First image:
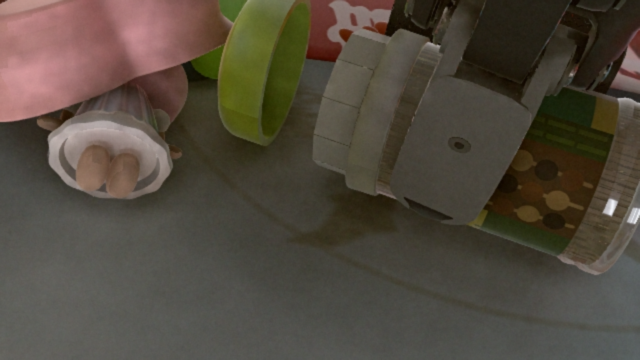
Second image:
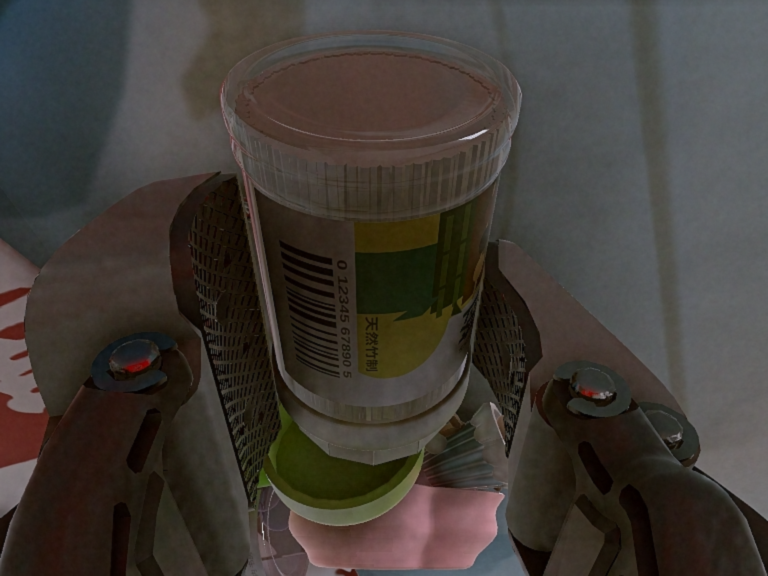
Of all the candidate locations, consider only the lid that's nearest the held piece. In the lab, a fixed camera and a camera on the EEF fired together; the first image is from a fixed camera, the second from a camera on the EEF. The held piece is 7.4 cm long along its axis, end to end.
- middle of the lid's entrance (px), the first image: (286, 71)
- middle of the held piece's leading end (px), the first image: (339, 98)
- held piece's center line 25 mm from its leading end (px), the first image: (431, 128)
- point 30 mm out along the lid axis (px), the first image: (389, 101)
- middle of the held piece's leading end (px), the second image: (371, 392)
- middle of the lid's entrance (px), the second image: (341, 428)
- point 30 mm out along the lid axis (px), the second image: (325, 352)
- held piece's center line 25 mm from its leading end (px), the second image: (371, 317)
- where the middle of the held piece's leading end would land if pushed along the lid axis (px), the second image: (377, 434)
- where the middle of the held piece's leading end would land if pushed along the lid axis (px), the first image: (276, 79)

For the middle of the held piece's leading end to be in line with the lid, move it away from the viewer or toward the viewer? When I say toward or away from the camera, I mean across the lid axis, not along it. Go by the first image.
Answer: away

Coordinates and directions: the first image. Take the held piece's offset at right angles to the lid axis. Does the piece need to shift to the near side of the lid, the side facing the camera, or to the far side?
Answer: far

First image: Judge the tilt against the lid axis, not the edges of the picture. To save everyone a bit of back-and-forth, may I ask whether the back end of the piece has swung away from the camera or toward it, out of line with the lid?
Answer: Toward

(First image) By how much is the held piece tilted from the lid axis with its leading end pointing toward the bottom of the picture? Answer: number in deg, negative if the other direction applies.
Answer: -2

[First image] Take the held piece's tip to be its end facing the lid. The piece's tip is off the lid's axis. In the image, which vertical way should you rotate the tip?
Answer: Down

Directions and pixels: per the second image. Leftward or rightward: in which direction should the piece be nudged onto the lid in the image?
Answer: Leftward

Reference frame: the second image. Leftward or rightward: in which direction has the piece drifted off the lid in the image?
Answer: Rightward

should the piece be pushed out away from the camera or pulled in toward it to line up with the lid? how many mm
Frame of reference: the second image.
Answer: pushed out away from the camera, 3.8 mm

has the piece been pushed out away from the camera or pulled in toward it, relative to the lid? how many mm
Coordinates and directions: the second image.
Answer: pulled in toward the camera, 3.8 mm
